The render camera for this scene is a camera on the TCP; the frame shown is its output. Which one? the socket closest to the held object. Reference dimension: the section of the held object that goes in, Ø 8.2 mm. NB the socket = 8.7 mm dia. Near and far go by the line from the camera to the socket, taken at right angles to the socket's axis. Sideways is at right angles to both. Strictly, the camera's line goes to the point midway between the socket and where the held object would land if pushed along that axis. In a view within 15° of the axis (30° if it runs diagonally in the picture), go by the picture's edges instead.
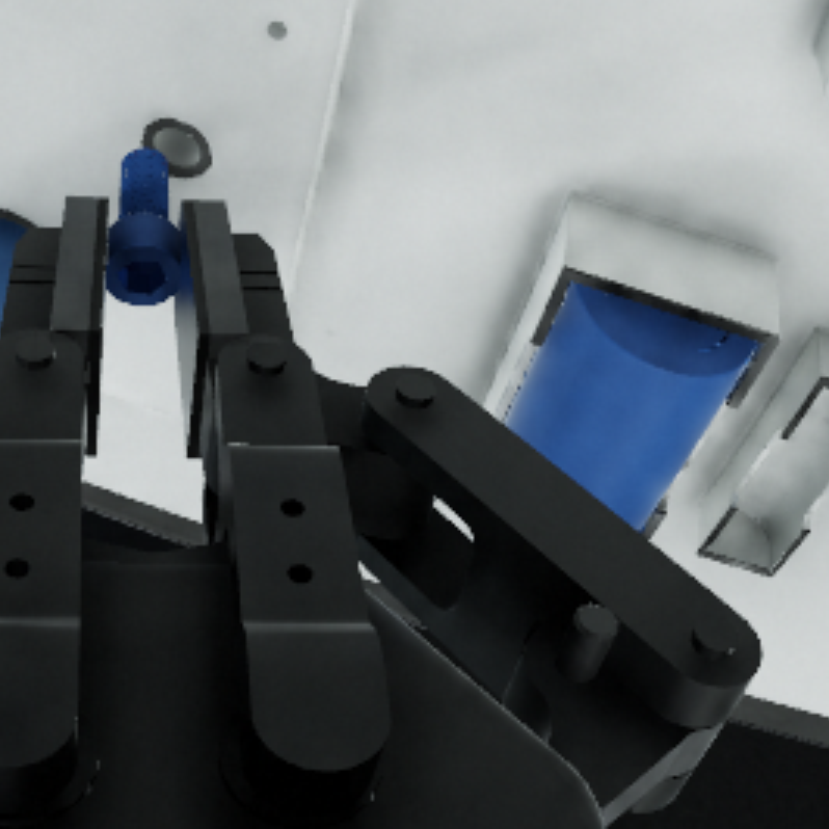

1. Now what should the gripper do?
Tilt the held object's back end 18 deg left and 9 deg farther from the camera, pivoting on its leading end. Move the held object 3.3 mm right and 1.9 mm closer to the camera. Then slide it straight in.
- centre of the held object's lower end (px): [144, 164]
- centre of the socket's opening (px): [176, 149]
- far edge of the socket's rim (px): [166, 165]
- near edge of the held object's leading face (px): [153, 147]
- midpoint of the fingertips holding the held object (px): [142, 273]
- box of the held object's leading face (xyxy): [120, 145, 168, 183]
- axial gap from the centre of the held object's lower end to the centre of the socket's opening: 5.6 mm
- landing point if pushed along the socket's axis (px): [155, 146]
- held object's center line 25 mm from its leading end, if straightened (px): [88, 256]
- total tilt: 20 deg
